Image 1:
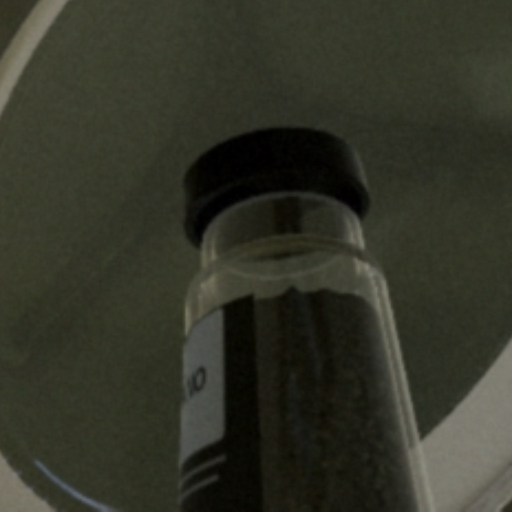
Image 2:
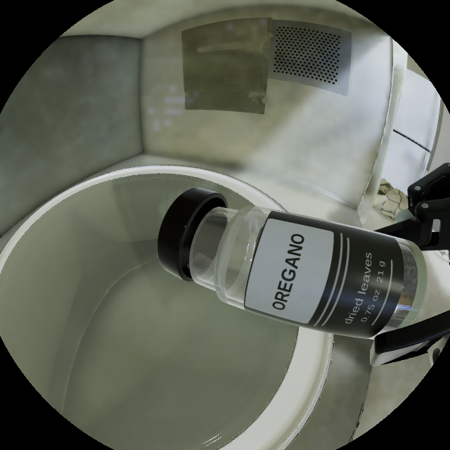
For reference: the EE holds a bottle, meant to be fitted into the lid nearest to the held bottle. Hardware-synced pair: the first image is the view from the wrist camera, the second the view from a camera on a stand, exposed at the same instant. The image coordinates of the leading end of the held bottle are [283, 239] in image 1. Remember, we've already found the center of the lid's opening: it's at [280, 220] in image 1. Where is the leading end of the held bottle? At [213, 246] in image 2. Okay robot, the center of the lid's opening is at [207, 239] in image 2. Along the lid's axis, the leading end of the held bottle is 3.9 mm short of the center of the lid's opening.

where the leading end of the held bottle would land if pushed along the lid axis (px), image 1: [280, 225]
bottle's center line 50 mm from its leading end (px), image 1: [303, 474]
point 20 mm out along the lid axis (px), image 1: [292, 300]
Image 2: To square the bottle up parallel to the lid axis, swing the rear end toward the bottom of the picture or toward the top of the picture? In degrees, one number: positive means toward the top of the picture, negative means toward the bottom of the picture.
-5
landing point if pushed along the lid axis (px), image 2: [206, 243]
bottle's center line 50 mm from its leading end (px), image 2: [322, 275]
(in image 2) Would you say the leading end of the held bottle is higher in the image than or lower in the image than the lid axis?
lower
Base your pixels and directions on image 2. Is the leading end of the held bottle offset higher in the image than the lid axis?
no
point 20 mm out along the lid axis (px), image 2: [247, 254]
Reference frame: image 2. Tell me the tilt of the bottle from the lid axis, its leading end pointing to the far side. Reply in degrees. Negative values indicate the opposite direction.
+5
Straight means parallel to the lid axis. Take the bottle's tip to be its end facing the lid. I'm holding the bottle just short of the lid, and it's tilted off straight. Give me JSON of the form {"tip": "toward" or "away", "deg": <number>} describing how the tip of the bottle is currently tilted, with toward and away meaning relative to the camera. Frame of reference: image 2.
{"tip": "away", "deg": 5}
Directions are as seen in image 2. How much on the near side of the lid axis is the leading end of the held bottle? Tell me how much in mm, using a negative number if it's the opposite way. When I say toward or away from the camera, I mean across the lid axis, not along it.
-0.8
